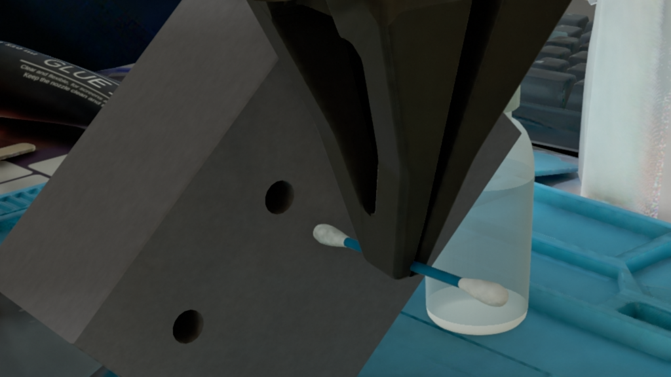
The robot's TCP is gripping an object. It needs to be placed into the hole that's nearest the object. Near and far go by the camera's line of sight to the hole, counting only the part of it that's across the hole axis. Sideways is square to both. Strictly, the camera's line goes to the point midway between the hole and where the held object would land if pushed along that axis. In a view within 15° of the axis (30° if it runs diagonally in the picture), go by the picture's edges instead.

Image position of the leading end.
(317, 231)
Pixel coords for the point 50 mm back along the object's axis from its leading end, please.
(431, 272)
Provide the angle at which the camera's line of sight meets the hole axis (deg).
39.0°
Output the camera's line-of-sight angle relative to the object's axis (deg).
31.3°
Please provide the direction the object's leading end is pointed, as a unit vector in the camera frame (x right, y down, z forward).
[-0.50, -0.15, 0.85]
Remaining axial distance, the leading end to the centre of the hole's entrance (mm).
26.8 mm
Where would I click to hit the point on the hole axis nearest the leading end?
(342, 226)
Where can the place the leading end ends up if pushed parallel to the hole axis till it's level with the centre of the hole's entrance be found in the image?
(255, 201)
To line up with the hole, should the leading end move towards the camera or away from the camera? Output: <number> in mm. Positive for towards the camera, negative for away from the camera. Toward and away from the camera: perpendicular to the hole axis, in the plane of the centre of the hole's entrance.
-6.5
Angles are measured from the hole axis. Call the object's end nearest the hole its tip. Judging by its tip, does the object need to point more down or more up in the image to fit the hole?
up
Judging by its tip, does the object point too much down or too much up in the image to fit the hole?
down
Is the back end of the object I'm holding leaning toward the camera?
Yes.
